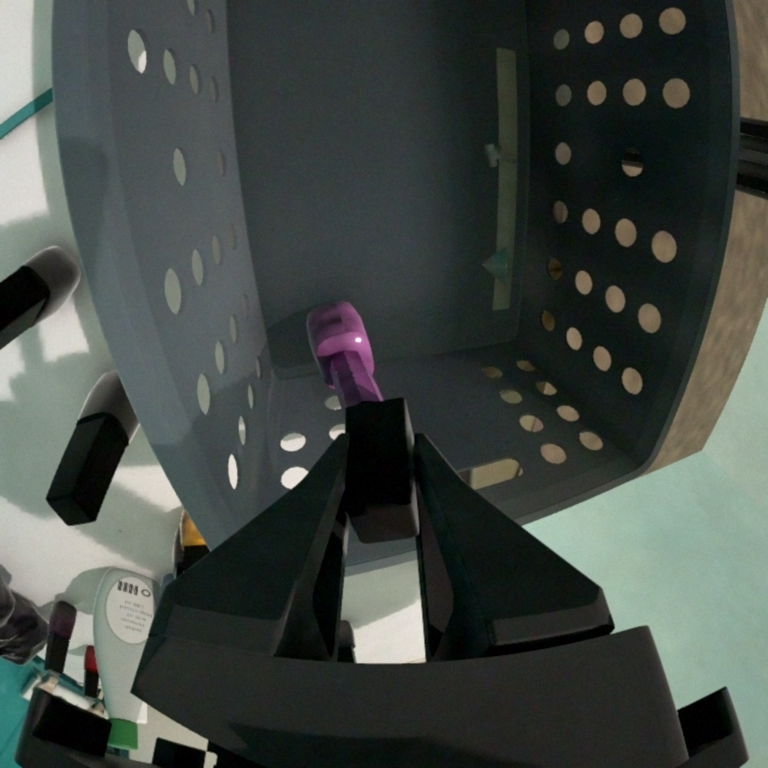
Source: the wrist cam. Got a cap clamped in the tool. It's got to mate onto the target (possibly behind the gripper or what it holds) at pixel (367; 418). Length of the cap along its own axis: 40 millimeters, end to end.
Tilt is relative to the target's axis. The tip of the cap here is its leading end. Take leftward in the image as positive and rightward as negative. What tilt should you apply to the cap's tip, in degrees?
14°
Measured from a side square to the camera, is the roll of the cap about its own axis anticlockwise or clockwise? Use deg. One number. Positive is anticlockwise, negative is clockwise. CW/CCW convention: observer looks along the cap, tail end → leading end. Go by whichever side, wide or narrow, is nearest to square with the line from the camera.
11
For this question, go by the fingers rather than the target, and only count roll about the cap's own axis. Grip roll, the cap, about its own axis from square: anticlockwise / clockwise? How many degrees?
12 degrees anticlockwise
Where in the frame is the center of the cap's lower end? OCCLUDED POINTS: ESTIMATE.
(380, 425)
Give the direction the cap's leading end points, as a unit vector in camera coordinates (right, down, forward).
[-0.02, -0.56, 0.83]
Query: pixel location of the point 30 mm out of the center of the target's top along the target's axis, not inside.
(392, 481)
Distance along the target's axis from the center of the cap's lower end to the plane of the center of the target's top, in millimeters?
5.1 mm
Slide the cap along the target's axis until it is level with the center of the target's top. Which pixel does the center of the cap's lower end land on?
(376, 416)
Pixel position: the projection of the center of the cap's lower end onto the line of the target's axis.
(371, 427)
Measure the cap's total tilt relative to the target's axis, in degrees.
14
